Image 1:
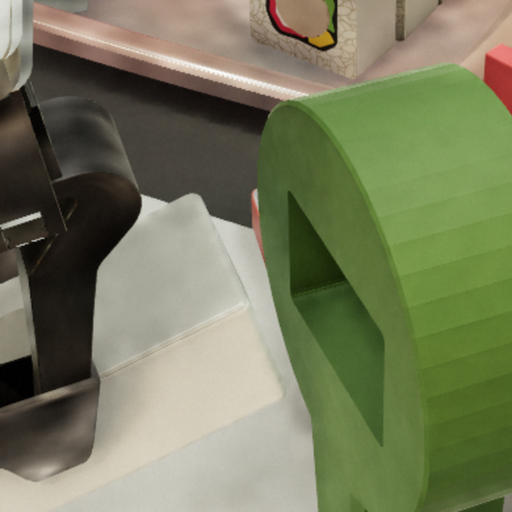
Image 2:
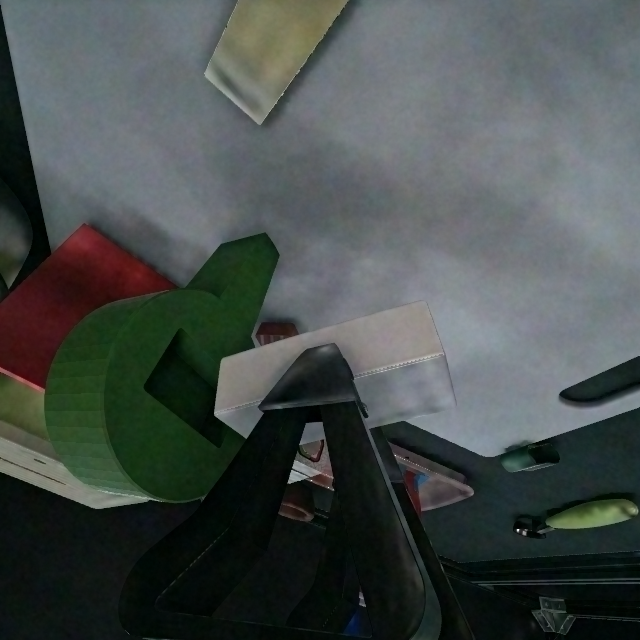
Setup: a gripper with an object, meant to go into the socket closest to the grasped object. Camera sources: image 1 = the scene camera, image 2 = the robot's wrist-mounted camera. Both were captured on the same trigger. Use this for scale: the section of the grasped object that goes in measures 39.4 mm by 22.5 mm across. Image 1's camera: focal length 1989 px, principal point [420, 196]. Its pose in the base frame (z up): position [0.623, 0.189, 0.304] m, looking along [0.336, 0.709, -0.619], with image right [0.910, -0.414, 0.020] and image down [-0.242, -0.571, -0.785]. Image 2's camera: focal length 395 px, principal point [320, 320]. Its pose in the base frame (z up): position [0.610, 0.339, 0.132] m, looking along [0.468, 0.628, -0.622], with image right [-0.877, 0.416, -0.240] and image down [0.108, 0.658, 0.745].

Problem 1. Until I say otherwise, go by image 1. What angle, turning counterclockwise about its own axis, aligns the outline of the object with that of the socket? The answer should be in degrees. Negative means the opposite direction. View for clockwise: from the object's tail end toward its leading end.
-7

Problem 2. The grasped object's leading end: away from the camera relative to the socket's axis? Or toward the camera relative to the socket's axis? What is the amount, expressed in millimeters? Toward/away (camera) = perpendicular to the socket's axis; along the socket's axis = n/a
away, 7.9 mm

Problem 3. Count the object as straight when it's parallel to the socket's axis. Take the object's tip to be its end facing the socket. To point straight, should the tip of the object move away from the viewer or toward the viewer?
away

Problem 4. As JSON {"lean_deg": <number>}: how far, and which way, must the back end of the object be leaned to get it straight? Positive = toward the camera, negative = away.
{"lean_deg": 15}

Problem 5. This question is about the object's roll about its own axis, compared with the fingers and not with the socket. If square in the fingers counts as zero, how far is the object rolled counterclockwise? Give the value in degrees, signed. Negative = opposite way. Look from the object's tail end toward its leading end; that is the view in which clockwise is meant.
6

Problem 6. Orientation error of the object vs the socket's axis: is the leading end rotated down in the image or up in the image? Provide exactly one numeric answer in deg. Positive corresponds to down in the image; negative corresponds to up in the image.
-10

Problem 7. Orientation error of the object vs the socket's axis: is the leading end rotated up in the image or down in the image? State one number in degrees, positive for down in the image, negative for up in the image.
-10

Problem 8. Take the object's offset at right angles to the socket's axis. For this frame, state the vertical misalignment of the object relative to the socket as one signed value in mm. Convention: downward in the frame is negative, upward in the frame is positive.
+8.9 mm

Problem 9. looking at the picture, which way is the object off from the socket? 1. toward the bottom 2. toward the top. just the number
2

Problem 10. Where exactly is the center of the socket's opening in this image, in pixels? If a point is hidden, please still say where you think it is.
[334, 316]

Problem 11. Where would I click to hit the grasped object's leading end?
[244, 289]

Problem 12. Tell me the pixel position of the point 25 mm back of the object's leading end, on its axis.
[116, 350]

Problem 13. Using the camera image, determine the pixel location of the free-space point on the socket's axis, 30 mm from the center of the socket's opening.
[172, 362]

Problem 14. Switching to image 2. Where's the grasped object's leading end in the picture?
[242, 408]

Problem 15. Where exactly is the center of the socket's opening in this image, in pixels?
[200, 390]

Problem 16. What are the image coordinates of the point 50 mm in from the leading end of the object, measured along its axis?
[368, 375]

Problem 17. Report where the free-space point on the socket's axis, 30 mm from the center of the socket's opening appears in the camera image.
[265, 387]

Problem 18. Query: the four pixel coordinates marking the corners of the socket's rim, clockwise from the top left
[180, 326], [244, 391], [219, 449], [142, 388]

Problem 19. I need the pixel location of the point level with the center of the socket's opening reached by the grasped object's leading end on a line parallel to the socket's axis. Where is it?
[217, 408]

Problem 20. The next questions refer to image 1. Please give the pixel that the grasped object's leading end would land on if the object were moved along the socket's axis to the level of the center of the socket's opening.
[309, 271]

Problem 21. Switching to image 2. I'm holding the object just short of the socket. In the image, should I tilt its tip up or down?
Up

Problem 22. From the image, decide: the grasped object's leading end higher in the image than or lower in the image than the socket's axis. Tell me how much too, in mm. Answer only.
lower, 7.2 mm

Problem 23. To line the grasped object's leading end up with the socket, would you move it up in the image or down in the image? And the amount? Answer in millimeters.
up, 7.2 mm

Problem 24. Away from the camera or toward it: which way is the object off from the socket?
away

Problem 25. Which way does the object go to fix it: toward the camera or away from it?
Toward the camera, 9.4 mm.
